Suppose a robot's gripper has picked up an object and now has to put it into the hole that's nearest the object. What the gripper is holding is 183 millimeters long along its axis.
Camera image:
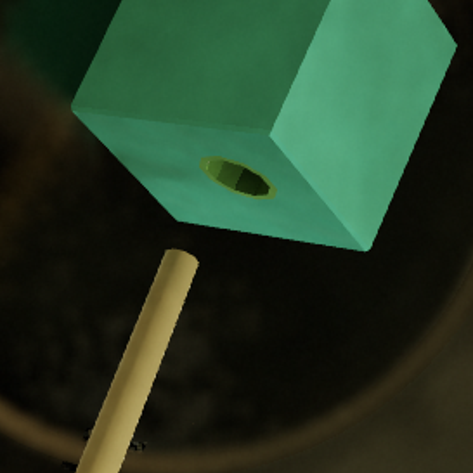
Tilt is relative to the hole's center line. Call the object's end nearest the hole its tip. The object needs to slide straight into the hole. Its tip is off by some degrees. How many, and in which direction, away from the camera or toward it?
8 degrees, away from the camera.
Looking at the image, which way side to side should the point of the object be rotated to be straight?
Right
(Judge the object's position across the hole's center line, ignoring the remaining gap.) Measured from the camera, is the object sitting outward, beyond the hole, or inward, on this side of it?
Outward
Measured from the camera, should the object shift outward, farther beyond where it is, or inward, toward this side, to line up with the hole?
Inward
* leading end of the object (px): [181, 258]
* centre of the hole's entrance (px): [237, 178]
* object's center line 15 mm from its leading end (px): [139, 365]
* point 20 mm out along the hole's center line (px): [172, 322]
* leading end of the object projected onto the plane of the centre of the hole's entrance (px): [219, 176]
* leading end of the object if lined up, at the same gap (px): [200, 261]
